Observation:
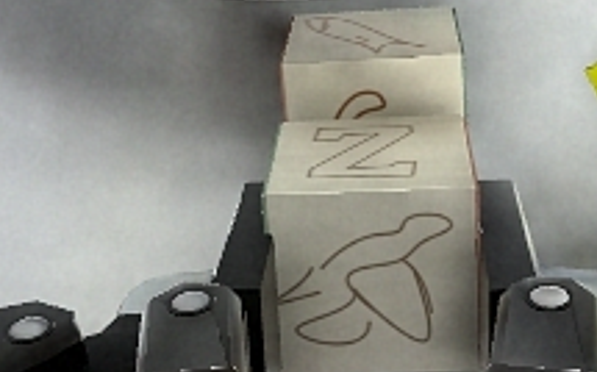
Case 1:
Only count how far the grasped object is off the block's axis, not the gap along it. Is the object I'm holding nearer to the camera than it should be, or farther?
It's farther than it should be.
